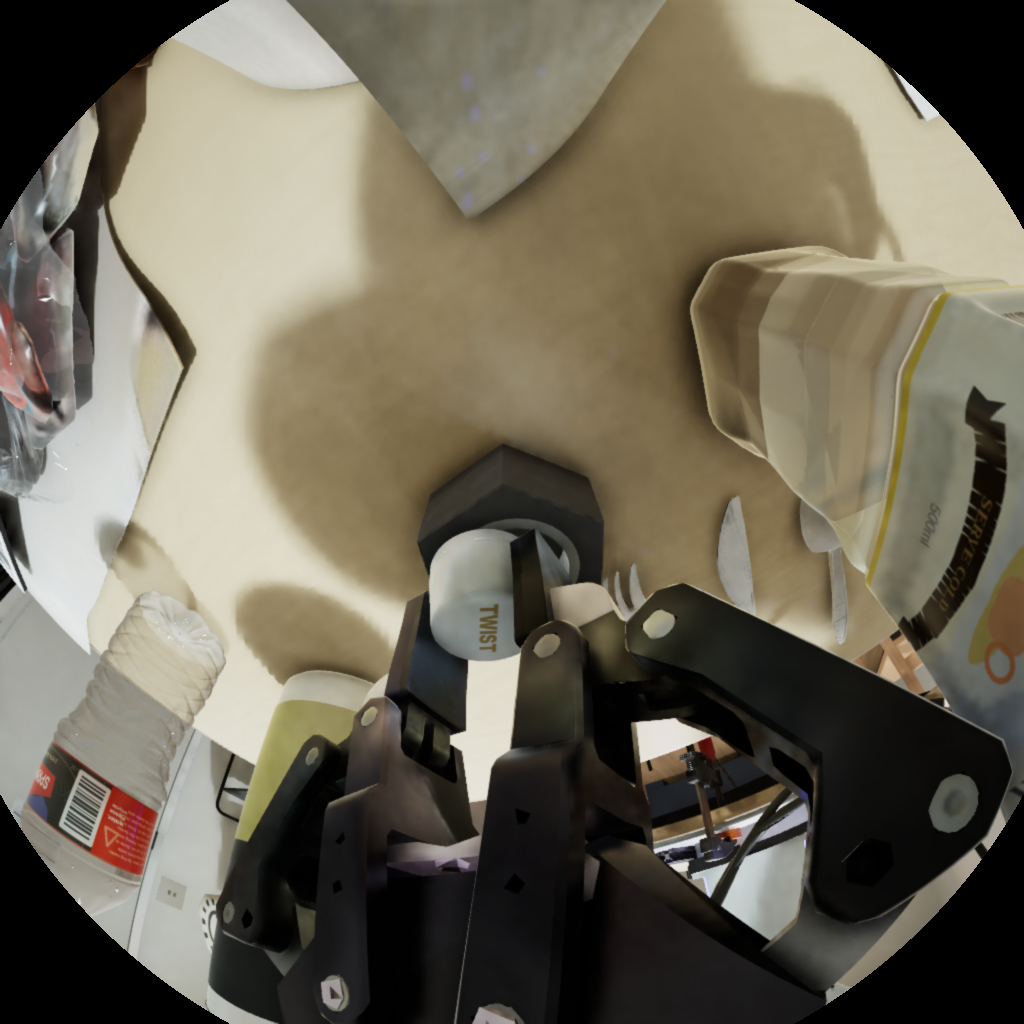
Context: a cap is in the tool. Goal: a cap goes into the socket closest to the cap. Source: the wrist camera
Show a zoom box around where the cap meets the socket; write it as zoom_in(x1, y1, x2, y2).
zoom_in(330, 470, 640, 780)
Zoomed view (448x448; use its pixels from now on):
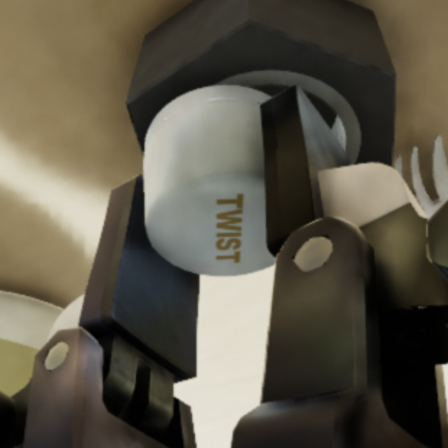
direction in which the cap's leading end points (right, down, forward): [-0.10, -0.56, 0.83]
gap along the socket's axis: 2 mm
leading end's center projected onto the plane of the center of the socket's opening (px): (222, 142)
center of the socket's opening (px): (267, 149)

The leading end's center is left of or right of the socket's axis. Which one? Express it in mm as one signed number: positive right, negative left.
-9
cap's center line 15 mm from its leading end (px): (226, 204)
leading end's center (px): (222, 149)

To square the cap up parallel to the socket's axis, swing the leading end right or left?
right
